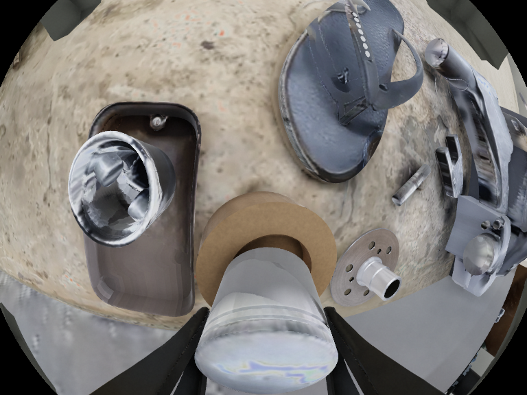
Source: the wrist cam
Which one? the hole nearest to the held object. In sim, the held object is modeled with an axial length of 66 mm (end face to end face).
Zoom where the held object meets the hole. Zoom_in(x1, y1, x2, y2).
zoom_in(180, 125, 450, 395)
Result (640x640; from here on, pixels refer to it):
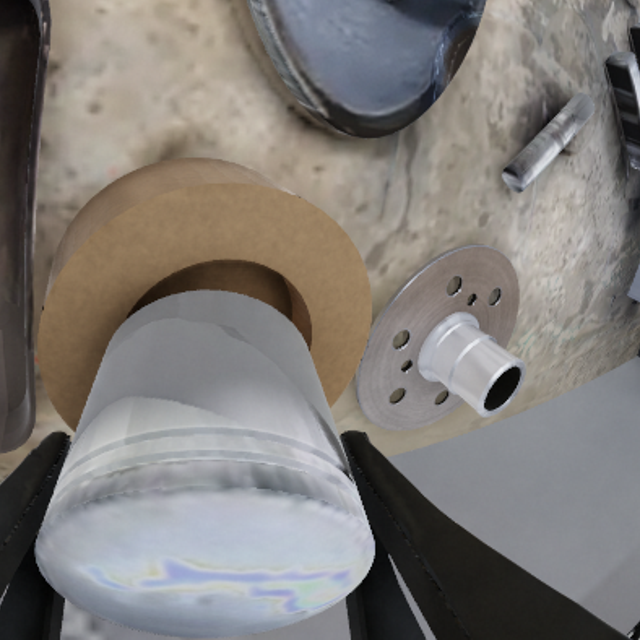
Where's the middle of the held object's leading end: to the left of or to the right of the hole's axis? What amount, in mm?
6 mm left
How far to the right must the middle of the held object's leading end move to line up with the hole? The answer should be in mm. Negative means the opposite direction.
6
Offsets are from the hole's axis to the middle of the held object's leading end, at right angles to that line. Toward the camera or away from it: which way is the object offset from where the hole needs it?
Away
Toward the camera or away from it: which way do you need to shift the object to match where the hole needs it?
Toward
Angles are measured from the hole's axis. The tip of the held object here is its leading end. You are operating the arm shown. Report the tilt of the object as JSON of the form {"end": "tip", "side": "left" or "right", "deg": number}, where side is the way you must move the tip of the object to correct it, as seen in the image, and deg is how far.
{"end": "tip", "side": "left", "deg": 12.0}
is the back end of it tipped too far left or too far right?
left
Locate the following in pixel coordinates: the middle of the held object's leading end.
(207, 384)
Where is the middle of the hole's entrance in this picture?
(218, 356)
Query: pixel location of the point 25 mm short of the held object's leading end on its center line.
(208, 449)
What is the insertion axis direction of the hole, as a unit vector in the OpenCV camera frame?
[-0.21, -0.19, 0.96]
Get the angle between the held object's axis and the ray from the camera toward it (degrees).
38.5
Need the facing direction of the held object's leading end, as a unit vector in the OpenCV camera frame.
[0.01, -0.21, 0.98]
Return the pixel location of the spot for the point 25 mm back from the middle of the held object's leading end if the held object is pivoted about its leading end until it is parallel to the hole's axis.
(231, 445)
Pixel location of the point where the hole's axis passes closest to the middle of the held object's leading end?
(225, 372)
